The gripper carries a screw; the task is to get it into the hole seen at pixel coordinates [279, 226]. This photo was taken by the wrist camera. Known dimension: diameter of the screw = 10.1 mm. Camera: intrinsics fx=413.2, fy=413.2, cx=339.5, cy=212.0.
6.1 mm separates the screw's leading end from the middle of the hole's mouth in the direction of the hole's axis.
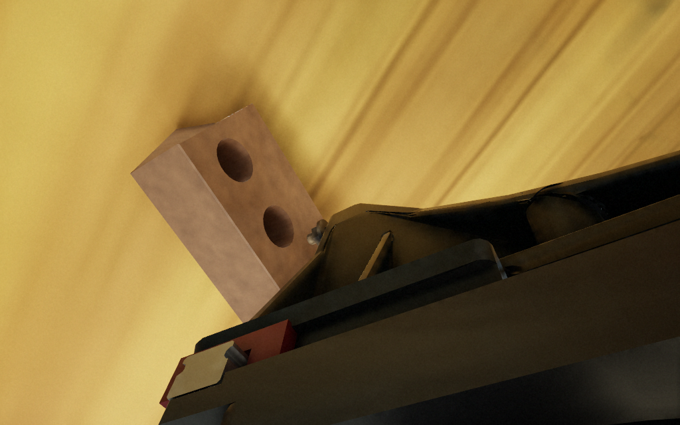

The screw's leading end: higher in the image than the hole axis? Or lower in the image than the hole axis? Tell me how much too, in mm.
lower, 8.3 mm
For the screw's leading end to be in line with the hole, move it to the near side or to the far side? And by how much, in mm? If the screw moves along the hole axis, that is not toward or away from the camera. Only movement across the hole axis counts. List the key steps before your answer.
Leading end at (309, 239), hole at (279, 226)
Gap along the axis ≈ 6.1 mm
Pushed straight in, it lands at (296, 244)
Its miss has a component of 10.2 px to the far side
Scale that way ≈ 1.7 px/mm
Offset = 10.2 / 1.7 = 6.0 mm
Answer: near side, 6.0 mm
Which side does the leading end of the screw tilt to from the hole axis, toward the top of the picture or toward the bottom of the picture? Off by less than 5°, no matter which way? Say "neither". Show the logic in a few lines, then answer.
Leading end at (309, 239)
10 mm back along its center line: (332, 230)
If it were straight, that would be at (331, 232)
The difference has a component of 1.2 px toward the top of the picture
At about 2.84 px/mm, that's 1.2 / 2.84 = 0.4 mm
Its tail end leans asin(0.4 / 10) = 2° that way, so its leading end points toward the bottom of the picture
Answer: neither
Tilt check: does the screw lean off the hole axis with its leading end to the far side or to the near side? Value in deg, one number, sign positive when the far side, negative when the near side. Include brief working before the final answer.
Leading end at (309, 239)
10 mm back along its center line: (332, 230)
If it were straight, that would be at (331, 232)
The difference has a component of 2.2 px to the far side
At about 1.5 px/mm, that's 2.2 / 1.5 = 1.5 mm
Its tail end leans asin(1.5 / 10) = 9° that way, so its leading end points to the near side
Answer: -9
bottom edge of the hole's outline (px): (286, 247)
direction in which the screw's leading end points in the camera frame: [-0.86, 0.36, 0.36]
